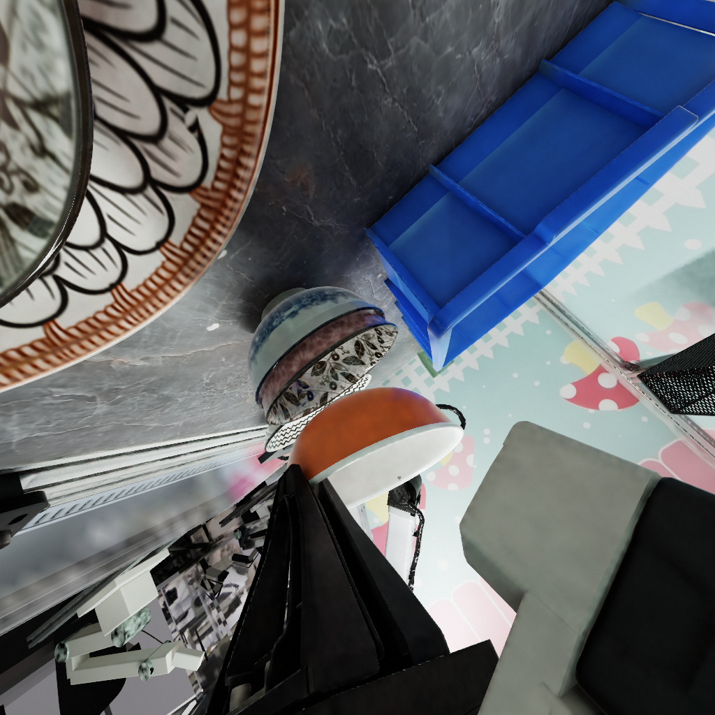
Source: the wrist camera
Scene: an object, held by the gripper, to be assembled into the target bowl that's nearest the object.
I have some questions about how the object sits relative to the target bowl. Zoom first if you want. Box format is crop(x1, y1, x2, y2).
crop(190, 220, 460, 490)
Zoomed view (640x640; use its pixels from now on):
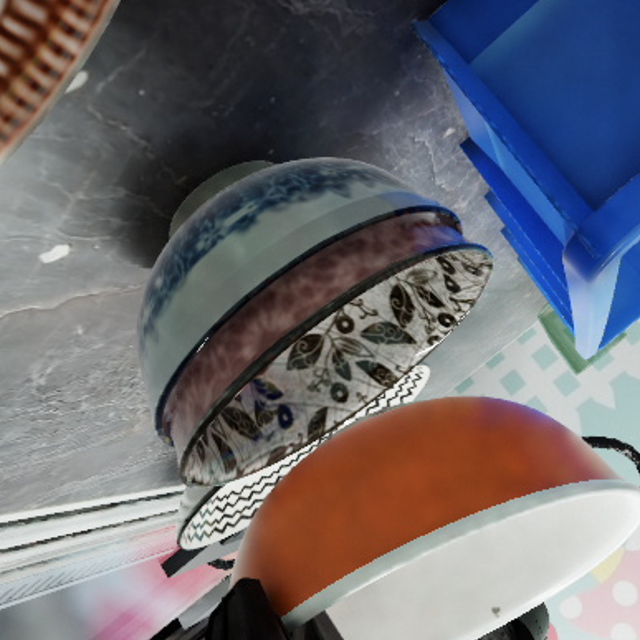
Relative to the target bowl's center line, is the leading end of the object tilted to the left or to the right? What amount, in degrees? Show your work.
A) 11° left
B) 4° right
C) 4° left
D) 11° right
Leading end at x=381, y=451
50 mm back along its center line: x=452, y=611
If it were straight, that would be at x=485, y=593
The difference has a component of 35.1 px to the left
At about 3.71 px/mm, that's 35.1 / 3.71 = 9.5 mm
Its rear end leans asin(9.5 / 50) = 11° that way, so its leading end points to the right
Answer: D
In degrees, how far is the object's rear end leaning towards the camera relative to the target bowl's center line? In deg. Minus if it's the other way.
+18
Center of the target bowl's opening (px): x=350, y=374
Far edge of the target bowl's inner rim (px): x=369, y=403
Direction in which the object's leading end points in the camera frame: [-0.38, -0.73, 0.57]
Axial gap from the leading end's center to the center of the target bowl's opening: 26.0 mm
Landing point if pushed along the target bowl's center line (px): x=333, y=384
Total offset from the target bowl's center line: 6.3 mm
